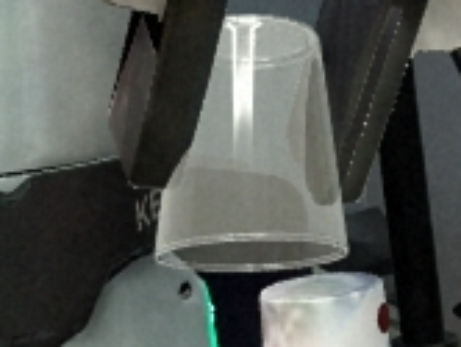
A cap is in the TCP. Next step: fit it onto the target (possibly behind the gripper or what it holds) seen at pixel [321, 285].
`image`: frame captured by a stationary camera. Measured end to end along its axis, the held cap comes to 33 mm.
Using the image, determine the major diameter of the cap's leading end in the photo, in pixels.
196 px
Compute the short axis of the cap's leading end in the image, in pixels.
32 px
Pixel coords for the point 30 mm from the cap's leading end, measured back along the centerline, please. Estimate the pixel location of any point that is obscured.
(250,57)
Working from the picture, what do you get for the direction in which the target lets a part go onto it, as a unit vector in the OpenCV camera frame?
[0.09, 1.00, 0.03]
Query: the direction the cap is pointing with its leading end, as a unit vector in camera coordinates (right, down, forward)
[0.06, 0.95, -0.31]
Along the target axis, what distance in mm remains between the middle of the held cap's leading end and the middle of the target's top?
4.6 mm
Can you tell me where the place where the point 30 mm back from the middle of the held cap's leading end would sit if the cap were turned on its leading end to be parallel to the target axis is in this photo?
(233,46)
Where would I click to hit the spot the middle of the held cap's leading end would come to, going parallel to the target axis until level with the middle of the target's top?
(255,289)
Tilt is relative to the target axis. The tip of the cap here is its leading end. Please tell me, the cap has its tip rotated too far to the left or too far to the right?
Too far to the left.
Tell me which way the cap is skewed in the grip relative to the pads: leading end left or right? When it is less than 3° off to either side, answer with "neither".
neither
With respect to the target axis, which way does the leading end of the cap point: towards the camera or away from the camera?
towards
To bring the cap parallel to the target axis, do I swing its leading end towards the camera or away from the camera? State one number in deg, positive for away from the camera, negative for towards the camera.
19
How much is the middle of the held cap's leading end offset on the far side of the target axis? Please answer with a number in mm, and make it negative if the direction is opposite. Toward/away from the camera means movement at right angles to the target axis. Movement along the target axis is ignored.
2.6
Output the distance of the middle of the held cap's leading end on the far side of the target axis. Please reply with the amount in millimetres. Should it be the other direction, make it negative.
2.6
